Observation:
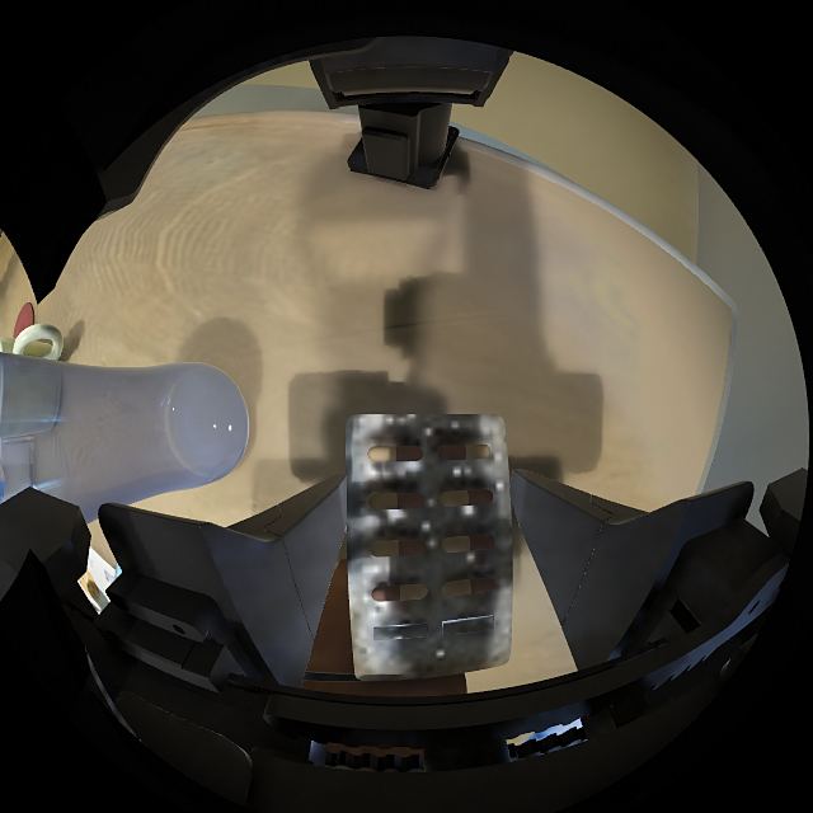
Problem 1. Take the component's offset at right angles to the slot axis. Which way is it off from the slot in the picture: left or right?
Right
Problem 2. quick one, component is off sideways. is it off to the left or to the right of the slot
to the right
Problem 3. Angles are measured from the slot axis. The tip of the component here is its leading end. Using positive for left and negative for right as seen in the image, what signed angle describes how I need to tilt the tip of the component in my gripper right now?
-2.8°
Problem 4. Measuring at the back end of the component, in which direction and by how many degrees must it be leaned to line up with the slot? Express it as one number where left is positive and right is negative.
+2.8°
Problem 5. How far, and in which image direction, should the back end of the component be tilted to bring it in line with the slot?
2.8° to the left
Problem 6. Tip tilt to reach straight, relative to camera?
17.6° away from the camera.
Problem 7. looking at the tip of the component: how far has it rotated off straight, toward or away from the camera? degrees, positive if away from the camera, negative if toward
-17.6°
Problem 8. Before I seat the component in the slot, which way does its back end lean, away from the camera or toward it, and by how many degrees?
Away from the camera, by 17.6 degrees.
